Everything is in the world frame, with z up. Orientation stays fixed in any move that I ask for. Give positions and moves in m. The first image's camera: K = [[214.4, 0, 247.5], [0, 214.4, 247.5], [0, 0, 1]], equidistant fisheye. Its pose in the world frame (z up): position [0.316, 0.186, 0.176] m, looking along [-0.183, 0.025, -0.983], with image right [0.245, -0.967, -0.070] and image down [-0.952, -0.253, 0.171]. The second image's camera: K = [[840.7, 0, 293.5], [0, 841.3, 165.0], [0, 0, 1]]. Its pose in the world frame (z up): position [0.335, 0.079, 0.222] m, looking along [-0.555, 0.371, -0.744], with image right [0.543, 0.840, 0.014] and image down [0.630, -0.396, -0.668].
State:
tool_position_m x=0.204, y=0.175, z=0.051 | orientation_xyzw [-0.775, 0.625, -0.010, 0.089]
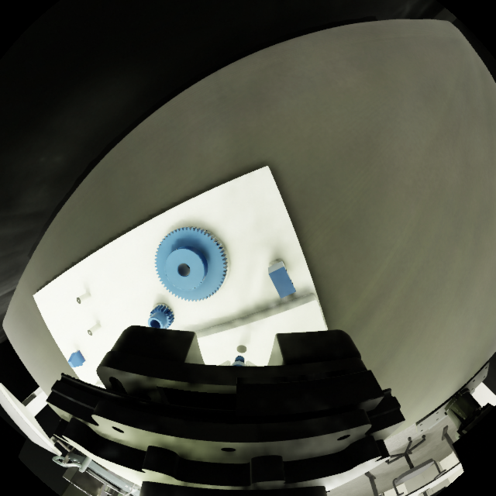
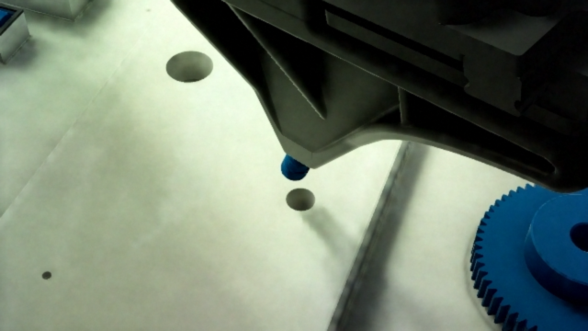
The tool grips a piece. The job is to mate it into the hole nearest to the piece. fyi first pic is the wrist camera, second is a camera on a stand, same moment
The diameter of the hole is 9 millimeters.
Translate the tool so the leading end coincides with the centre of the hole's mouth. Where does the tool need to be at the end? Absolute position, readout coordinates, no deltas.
x=0.208, y=0.175, z=0.040

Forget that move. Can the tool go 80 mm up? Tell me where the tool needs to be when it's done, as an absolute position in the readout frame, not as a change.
x=0.204, y=0.175, z=0.131
